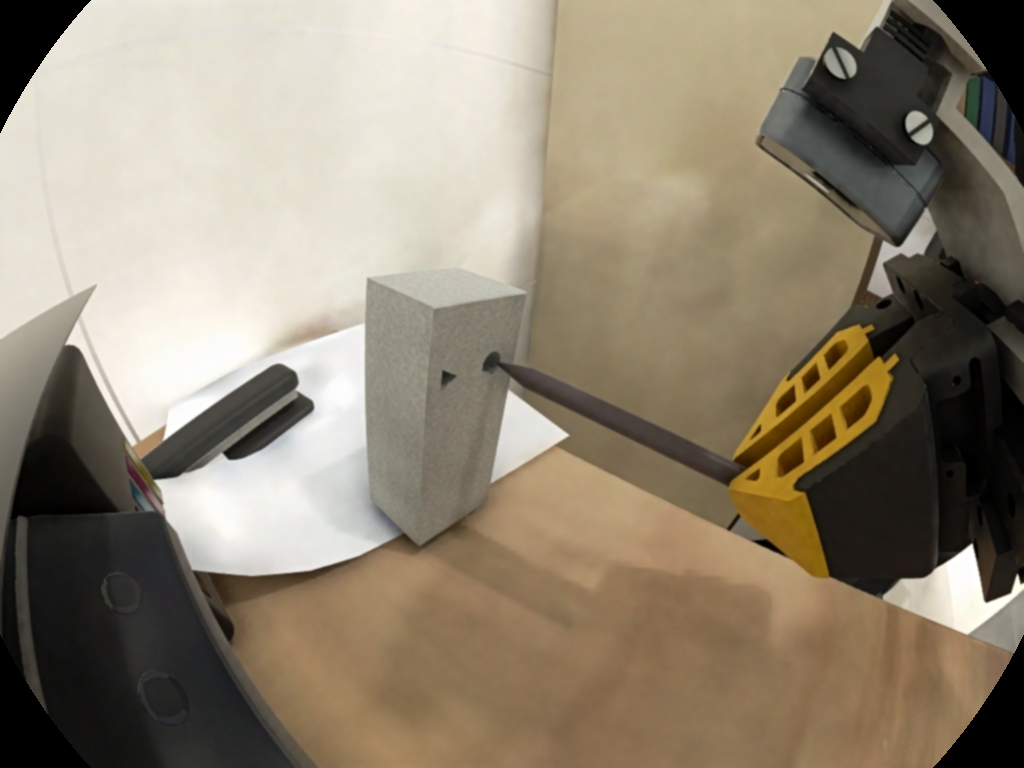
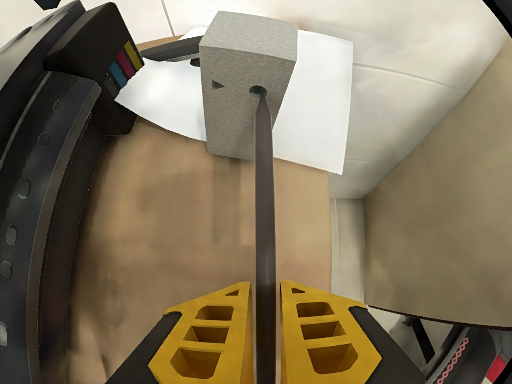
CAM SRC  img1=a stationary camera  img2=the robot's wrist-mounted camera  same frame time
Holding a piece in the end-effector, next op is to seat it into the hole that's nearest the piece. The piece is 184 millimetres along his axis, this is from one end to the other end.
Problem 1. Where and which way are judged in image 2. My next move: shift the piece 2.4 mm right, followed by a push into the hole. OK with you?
No. That move goes the wrong way. Tilt the piece's tail end 8° left and 3° to the near side, pivoting on its leading end. Move the piece 2.4 mm left. Then guide it straight in.
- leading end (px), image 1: (496, 362)
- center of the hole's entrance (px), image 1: (491, 363)
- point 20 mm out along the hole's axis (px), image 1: (534, 386)
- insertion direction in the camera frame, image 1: [-0.76, -0.41, 0.50]
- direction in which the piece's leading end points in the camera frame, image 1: [-0.84, -0.41, 0.37]
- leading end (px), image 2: (262, 93)
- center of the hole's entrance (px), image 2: (258, 92)
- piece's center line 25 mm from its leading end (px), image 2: (263, 132)
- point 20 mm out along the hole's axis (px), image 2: (252, 120)
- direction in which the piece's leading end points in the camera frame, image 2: [-0.01, -0.96, 0.29]
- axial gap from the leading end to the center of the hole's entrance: 0.2 mm
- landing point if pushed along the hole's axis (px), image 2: (262, 93)
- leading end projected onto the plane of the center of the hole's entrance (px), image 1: (495, 362)
